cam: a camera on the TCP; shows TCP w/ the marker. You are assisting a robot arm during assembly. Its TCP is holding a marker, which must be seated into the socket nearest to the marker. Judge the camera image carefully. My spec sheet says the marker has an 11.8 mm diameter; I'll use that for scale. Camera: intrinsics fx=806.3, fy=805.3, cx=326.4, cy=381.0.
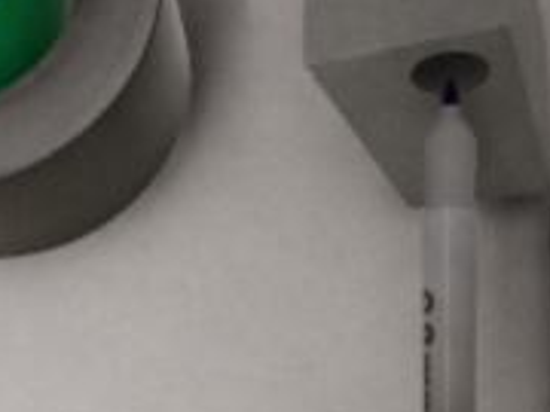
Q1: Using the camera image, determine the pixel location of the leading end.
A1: [450, 77]
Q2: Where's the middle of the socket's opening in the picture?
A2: [450, 74]
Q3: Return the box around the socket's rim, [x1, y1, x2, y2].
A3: [410, 51, 490, 94]
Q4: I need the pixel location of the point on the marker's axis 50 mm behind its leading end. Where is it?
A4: [449, 307]
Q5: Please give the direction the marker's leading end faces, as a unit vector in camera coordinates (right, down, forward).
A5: [0.01, -1.00, 0.05]
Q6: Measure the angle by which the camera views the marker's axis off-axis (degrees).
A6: 66.8°
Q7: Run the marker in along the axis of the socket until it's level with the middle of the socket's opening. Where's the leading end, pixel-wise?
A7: [450, 73]
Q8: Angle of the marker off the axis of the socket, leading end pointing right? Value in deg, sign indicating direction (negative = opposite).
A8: 1.3
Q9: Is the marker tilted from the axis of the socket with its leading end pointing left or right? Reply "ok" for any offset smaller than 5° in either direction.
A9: ok
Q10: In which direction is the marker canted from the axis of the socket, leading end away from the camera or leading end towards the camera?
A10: Towards
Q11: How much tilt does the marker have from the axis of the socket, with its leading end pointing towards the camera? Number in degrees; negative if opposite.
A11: 6.8
